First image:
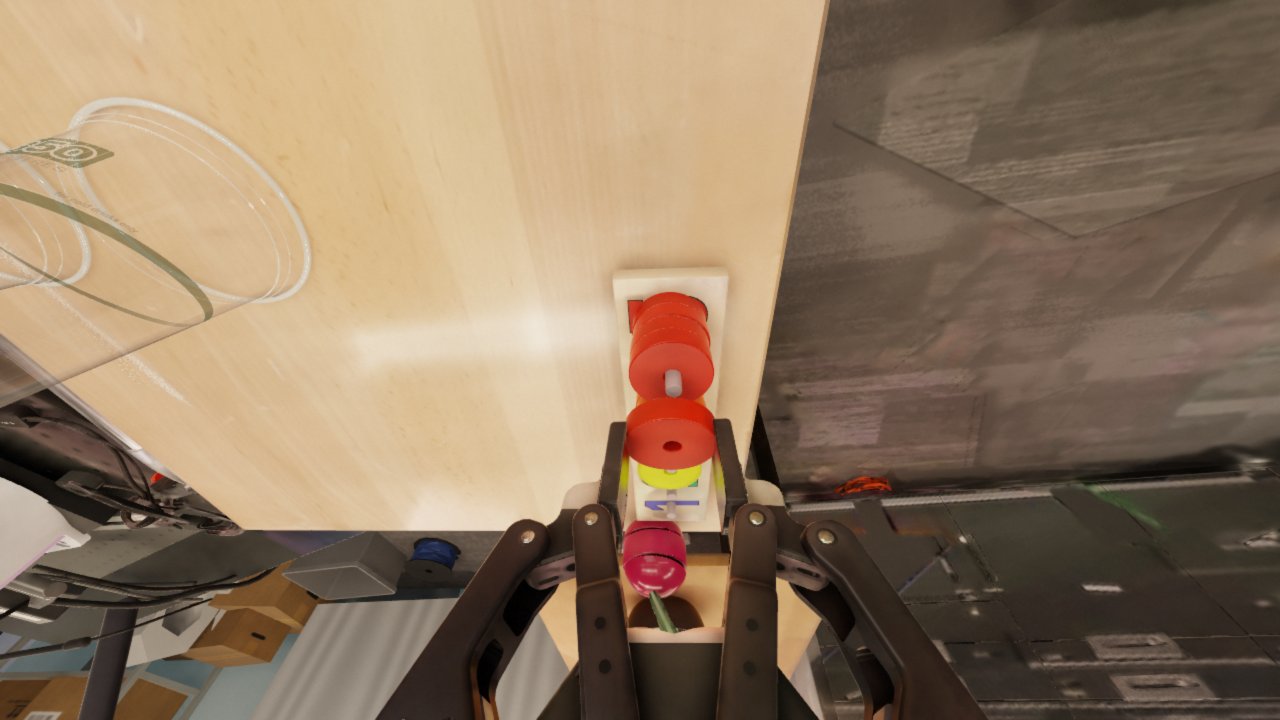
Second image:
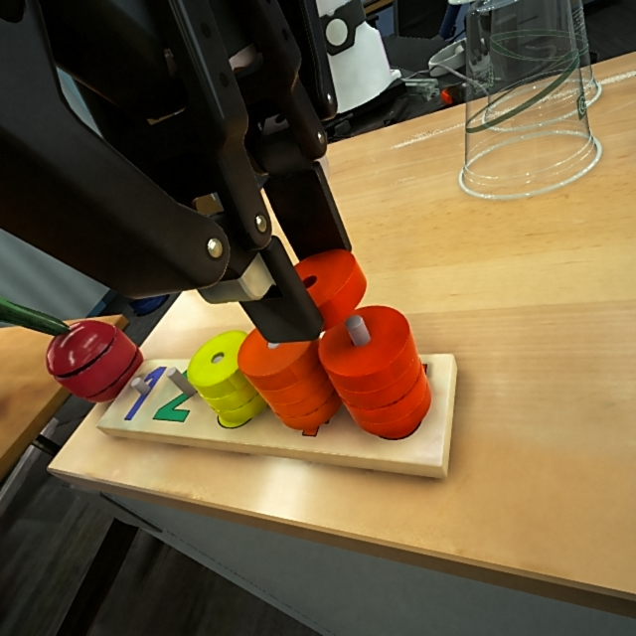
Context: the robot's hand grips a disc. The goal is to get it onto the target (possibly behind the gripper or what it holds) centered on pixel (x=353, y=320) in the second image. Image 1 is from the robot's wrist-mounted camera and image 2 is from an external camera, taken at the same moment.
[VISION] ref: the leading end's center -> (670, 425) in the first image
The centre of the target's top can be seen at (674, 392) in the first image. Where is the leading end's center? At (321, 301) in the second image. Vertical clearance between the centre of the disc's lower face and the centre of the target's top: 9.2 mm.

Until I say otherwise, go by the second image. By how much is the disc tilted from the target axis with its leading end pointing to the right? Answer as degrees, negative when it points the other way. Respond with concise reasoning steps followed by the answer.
Leading end at (321, 301)
10 mm back along its center line: (308, 281)
If it were straight, that would be at (311, 281)
The difference has a component of 2.8 px to the left
At about 2.8 px/mm, that's 2.8 / 2.8 = 1.0 mm
Its rear end leans asin(1.0 / 10) = 6° that way, so its leading end points to the right
=> 6
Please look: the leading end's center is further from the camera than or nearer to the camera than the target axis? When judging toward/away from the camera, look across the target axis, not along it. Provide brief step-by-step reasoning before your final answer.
The second image: leading end at (321, 301), target at (353, 320)
The first image: leading end at (670, 425), target at (674, 392)
Let g be the gap along the axis, d the offset away from the second image's camera, and s the offset to the right in the second image
s ≈ -7.3 mm
In the second image it looks 11.3 mm out along the axis: 0.77 g + 0.64 d + 0.02 s = 11.3
In the first image it looks -2.2 mm across the axis (right is positive): -0.86 d - 0.51 s = -2.2
Solving: g = 9.1 mm, d = 6.9 mm
=> further
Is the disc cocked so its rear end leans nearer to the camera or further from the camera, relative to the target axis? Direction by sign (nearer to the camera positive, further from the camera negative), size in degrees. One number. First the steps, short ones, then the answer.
Leading end at (321, 301)
10 mm back along its center line: (308, 281)
If it were straight, that would be at (311, 281)
The difference has a component of 1.2 px further from the camera
At about 1.5 px/mm, that's 1.2 / 1.5 = 0.8 mm
Its rear end leans asin(0.8 / 10) = 5° that way, so its leading end points nearer to the camera
=> -5
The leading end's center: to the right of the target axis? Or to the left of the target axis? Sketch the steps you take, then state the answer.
Leading end at (321, 301), target at (353, 320)
Gap along the axis ≈ 9.2 mm
Pushed straight on, it lands at (330, 319)
Its miss has a component of 19.3 px to the left
Scale that way ≈ 2.65 px/mm
Offset = 19.3 / 2.65 = 7.3 mm
=> left
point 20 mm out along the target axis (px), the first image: (675, 428)
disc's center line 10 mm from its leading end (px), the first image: (670, 446)
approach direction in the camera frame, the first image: [0.03, -0.62, 0.78]
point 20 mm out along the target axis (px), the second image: (333, 279)
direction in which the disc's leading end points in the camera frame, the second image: [0.48, 0.70, 0.53]
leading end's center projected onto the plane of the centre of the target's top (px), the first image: (669, 409)
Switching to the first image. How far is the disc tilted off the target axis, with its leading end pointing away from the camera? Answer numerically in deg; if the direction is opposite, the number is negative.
-7
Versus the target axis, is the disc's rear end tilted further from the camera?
yes
